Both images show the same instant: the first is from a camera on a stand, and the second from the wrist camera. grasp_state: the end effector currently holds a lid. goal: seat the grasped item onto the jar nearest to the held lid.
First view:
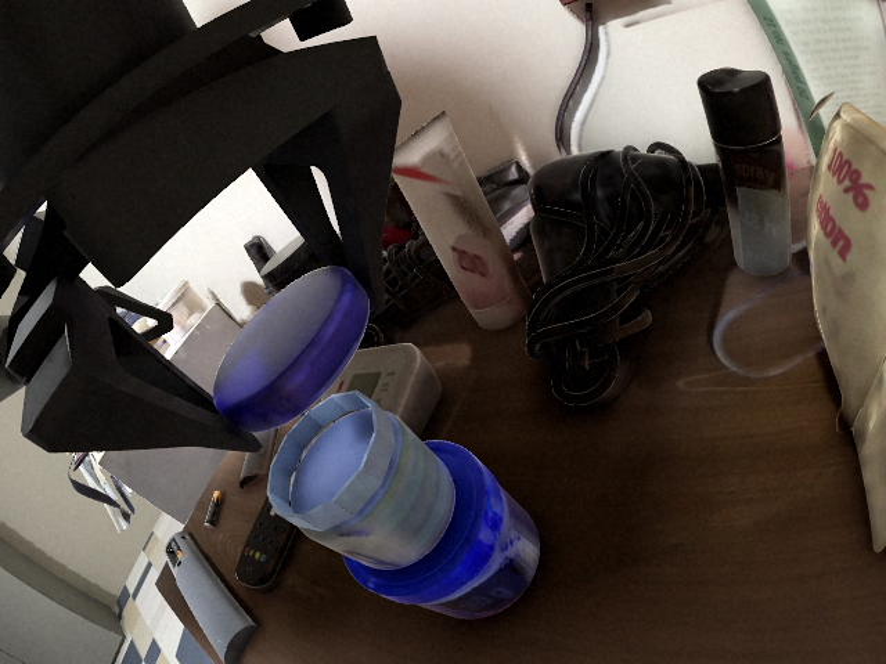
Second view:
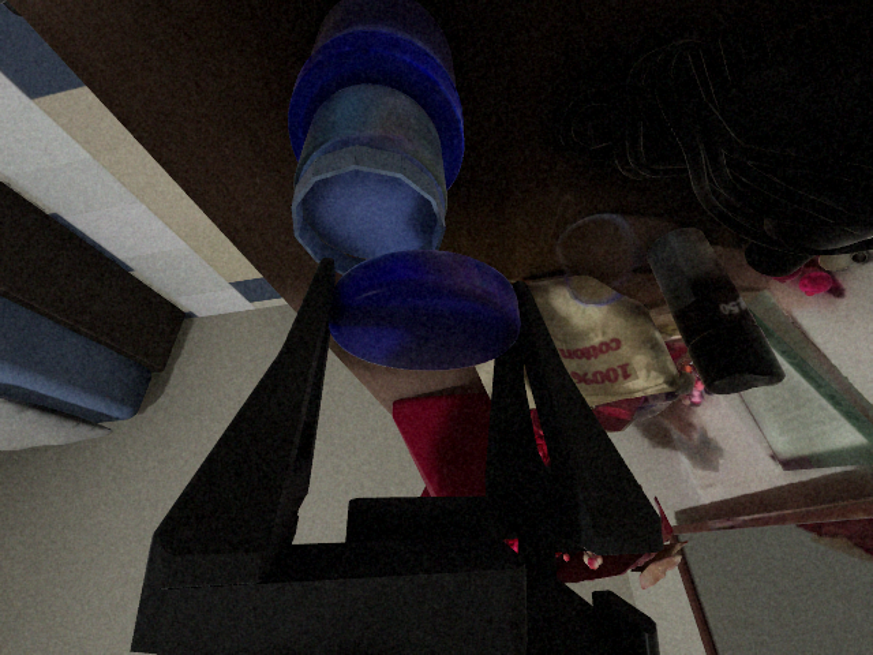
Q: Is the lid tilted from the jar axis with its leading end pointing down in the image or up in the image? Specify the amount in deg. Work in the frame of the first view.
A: 1 deg up
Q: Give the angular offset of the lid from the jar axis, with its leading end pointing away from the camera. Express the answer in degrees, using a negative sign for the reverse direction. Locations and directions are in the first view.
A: 4
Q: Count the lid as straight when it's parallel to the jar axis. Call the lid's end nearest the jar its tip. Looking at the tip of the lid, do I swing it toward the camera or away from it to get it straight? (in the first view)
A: Toward
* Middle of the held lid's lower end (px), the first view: (299, 358)
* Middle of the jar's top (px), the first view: (317, 450)
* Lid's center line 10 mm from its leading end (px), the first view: (278, 338)
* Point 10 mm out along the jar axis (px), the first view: (297, 434)
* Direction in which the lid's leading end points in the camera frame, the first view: [0.48, 0.66, 0.58]
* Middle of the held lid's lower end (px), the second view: (424, 304)
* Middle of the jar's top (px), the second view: (370, 233)
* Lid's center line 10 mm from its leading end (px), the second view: (424, 331)
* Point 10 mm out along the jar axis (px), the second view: (368, 254)
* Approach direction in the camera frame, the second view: [-0.04, -0.85, 0.52]
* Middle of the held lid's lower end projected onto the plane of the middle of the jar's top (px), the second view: (422, 242)
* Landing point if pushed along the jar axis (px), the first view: (353, 410)
